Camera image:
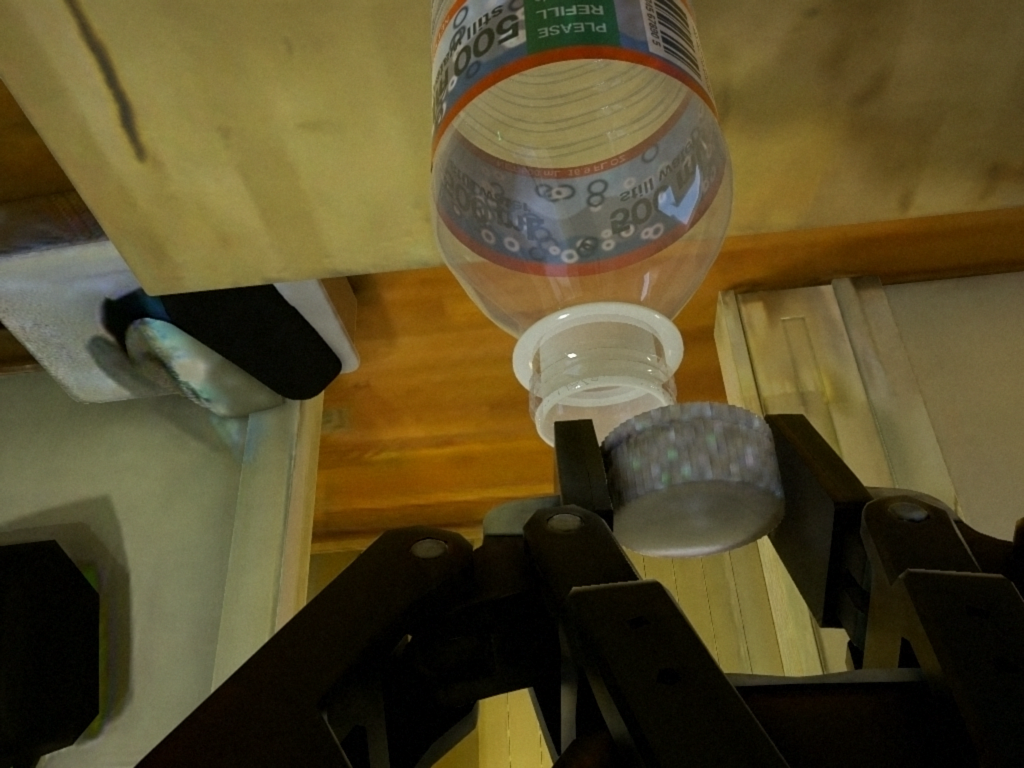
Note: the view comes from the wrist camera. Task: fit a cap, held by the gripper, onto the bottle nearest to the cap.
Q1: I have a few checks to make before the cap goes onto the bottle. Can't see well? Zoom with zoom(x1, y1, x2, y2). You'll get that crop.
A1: zoom(440, 200, 950, 710)
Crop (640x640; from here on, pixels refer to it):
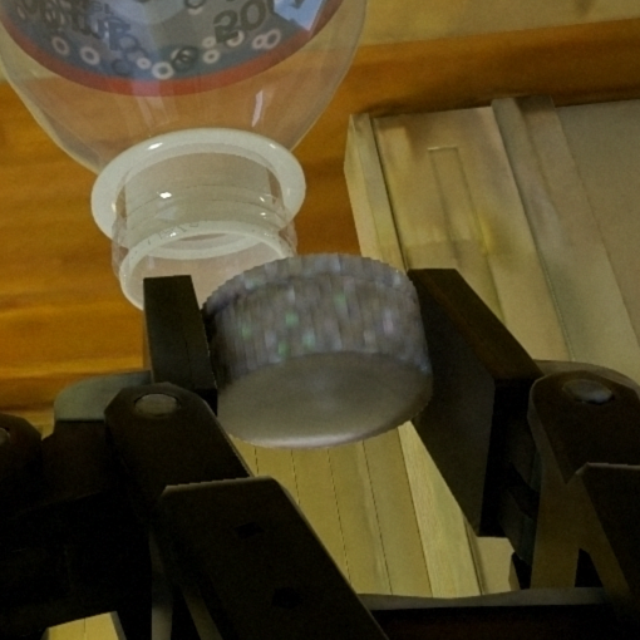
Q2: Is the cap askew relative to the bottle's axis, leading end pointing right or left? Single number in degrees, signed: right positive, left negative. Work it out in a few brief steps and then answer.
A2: Leading end at [305, 311]
10 mm back along its center line: [316, 374]
If it were straight, that would be at [316, 374]
The difference has a component of 0.0 px left
At about 7.49 px/mm, that's 0.0 / 7.49 = 0.0 mm
Its tail end leans asin(0.0 / 10) = 0° that way
=> 0
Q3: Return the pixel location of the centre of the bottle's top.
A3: [207, 278]
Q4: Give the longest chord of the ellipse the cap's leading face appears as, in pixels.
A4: 220
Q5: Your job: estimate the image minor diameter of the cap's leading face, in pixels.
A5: 108
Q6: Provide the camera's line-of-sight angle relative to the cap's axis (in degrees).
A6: 60
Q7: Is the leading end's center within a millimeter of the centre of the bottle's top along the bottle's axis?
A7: No
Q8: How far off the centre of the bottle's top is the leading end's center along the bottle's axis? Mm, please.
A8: 6.2 mm
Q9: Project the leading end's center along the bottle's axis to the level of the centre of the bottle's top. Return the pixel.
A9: [299, 273]
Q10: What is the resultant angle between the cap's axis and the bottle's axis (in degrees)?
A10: 0
